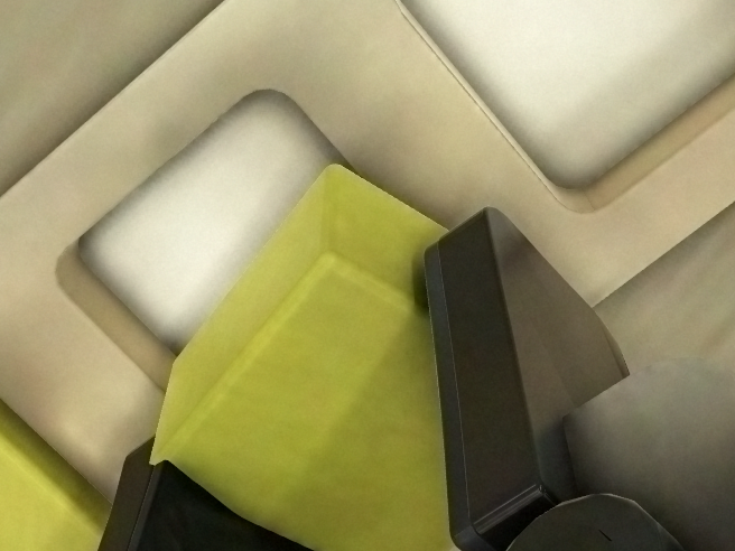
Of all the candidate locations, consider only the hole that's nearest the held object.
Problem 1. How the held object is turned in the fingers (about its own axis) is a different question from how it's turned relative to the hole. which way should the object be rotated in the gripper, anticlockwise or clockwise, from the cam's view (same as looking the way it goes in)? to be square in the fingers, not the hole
clockwise

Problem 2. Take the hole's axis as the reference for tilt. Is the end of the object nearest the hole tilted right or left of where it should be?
left

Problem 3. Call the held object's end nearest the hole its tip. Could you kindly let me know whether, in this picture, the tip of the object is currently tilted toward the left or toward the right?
The tip is tilted toward the left.

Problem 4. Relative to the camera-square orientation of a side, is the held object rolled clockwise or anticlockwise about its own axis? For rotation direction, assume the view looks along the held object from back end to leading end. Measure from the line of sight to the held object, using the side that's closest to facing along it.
Clockwise

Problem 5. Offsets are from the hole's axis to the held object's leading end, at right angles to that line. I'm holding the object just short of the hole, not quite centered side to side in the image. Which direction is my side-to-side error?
Rightward.

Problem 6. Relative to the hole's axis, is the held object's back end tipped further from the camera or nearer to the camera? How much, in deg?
13° further

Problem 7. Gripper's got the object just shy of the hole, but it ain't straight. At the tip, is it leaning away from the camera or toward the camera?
Toward

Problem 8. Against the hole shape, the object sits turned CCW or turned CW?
CCW
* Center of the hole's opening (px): (259,288)
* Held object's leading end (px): (371,331)
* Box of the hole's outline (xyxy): [38, 73, 476, 479]
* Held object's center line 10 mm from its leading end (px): (370,396)
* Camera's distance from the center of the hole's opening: 12.5 cm
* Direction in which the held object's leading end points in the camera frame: [-0.04, -0.51, 0.86]
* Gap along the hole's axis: 12.0 mm
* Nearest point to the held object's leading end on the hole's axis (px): (246,331)
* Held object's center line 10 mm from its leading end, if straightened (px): (369,375)
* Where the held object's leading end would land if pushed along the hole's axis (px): (372,288)
